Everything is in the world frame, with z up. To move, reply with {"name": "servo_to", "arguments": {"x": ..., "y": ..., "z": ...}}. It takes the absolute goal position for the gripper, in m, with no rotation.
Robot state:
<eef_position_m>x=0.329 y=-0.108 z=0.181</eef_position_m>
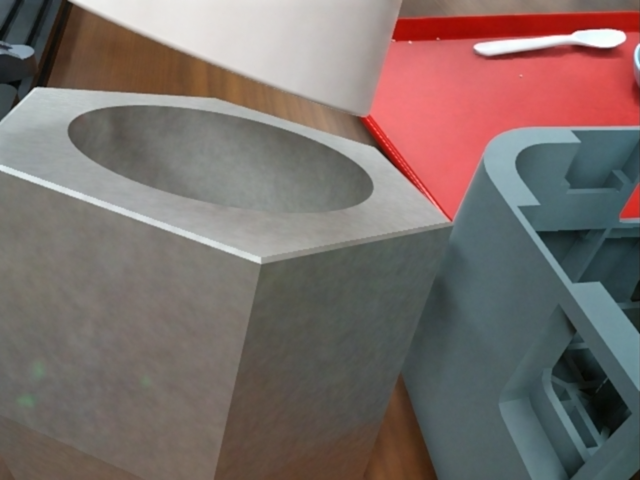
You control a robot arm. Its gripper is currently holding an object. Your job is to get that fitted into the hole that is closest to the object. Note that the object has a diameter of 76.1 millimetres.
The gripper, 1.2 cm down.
{"name": "servo_to", "arguments": {"x": 0.329, "y": -0.108, "z": 0.169}}
